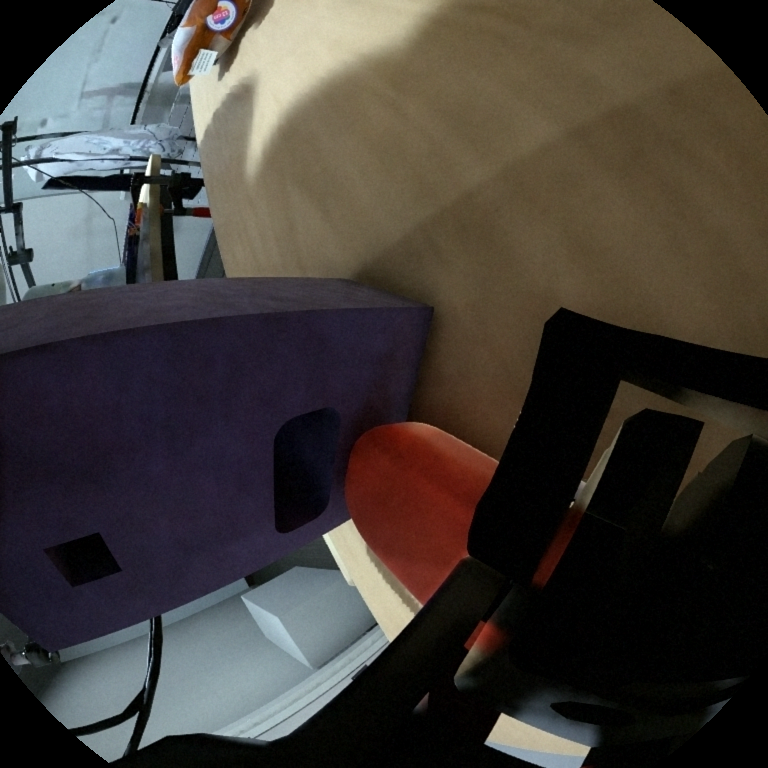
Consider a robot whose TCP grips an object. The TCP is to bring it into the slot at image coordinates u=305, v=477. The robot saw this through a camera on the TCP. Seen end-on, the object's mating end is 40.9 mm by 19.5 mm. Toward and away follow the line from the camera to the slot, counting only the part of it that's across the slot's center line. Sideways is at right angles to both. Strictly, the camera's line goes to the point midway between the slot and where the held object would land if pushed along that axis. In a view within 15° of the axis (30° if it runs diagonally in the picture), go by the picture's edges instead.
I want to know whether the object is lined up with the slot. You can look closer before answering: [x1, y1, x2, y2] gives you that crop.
[230, 310, 530, 610]
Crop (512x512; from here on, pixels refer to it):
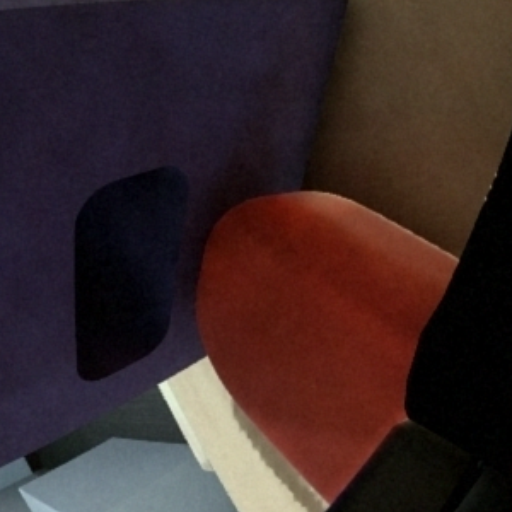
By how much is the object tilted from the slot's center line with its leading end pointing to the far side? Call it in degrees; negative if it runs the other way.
11
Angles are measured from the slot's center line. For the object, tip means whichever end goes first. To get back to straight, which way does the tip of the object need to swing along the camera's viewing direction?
Toward the camera
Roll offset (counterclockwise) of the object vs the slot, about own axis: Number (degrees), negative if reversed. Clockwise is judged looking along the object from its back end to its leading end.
-6
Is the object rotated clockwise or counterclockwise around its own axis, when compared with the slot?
Clockwise
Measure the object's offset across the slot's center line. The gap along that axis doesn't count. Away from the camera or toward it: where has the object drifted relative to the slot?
Away from it
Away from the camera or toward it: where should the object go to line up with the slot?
Toward it
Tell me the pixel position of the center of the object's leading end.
(235, 257)
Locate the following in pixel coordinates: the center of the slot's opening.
(129, 285)
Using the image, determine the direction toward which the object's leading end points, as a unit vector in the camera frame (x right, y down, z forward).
[-0.60, -0.36, 0.71]
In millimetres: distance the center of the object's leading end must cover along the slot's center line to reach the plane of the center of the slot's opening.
3 mm
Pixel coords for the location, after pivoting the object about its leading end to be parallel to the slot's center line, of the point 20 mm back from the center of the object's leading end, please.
(320, 320)
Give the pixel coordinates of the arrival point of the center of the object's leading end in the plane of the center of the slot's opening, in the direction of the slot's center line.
(224, 249)
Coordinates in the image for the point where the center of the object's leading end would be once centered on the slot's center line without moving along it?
(139, 295)
